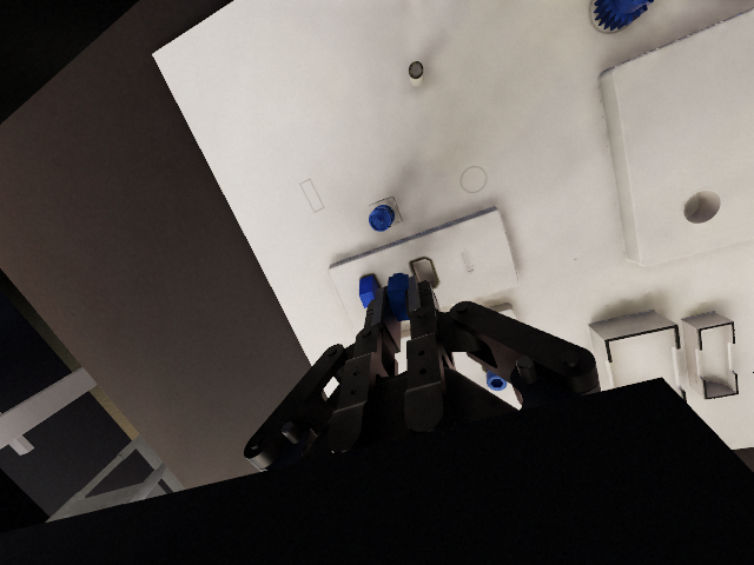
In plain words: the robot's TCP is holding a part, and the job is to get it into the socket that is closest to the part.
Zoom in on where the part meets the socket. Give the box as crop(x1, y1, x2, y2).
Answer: crop(350, 250, 470, 370)
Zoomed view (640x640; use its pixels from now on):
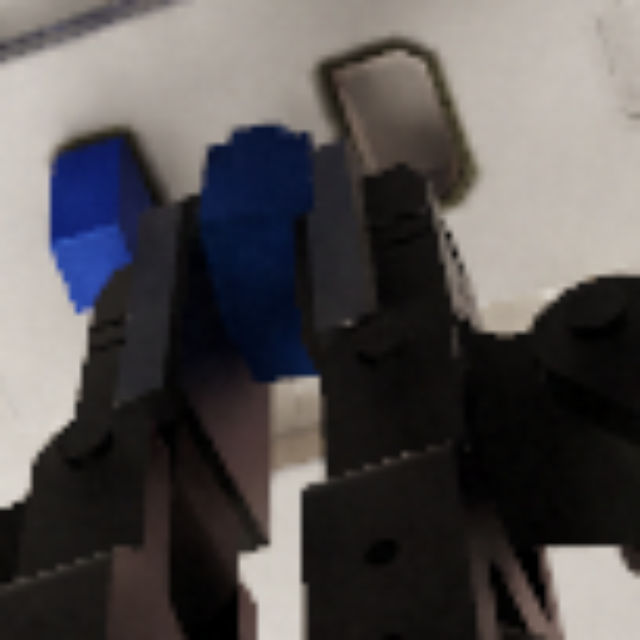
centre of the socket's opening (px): x=399, y=131
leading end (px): x=275, y=185
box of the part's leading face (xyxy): [229, 121, 316, 250]
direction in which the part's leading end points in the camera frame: [0.07, -0.46, 0.89]
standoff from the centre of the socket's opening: 11.5 mm
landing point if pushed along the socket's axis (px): x=281, y=153
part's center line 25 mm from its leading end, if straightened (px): x=257, y=269
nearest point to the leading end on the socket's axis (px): x=398, y=162
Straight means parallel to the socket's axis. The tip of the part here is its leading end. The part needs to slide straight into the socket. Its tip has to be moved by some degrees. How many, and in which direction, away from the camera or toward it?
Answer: 6 degrees, away from the camera.
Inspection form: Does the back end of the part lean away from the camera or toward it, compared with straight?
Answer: The back end leans 6° away from the camera.
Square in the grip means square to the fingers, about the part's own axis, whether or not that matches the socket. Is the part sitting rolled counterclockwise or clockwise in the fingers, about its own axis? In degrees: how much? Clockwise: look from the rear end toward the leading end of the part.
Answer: clockwise, 13°
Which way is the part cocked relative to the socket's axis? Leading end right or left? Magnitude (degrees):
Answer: left, 5°
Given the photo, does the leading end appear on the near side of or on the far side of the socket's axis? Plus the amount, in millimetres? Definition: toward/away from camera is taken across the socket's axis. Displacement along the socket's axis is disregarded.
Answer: far side, 4.7 mm
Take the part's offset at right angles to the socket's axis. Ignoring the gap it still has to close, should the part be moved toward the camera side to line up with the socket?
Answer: Yes
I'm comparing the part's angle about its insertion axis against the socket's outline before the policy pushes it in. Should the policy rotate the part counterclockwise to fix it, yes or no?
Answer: Yes.
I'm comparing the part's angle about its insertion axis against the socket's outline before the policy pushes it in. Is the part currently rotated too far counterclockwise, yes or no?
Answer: No.
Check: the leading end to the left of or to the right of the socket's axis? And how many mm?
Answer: left, 14.0 mm
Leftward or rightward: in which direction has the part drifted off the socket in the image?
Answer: Leftward
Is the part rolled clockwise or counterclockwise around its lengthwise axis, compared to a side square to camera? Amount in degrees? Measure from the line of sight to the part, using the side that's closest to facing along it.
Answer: counterclockwise, 11°
